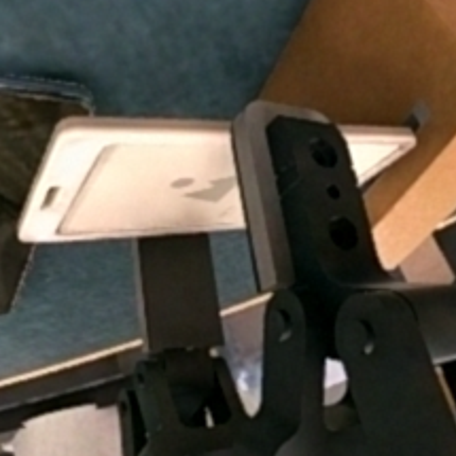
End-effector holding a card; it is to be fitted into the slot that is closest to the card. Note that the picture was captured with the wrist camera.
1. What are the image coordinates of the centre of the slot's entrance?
(365, 181)
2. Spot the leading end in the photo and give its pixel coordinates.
(355, 180)
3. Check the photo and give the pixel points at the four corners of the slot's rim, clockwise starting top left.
(412, 111), (421, 125), (325, 239), (320, 226)
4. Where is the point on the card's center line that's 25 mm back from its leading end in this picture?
(290, 183)
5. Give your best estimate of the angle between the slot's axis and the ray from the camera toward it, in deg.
49
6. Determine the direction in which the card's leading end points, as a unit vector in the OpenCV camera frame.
[0.84, 0.01, 0.54]
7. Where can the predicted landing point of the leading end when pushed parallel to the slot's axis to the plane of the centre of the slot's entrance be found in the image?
(363, 179)
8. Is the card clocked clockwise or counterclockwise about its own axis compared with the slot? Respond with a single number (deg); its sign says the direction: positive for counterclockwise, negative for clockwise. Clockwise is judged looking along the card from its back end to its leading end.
-12
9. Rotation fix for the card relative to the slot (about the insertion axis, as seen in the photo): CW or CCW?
CCW
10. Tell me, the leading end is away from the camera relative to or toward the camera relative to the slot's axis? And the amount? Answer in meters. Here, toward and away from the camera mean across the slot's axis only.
0.0009 m away
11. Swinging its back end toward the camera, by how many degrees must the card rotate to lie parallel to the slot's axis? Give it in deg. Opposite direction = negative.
-4
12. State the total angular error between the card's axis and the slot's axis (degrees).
4
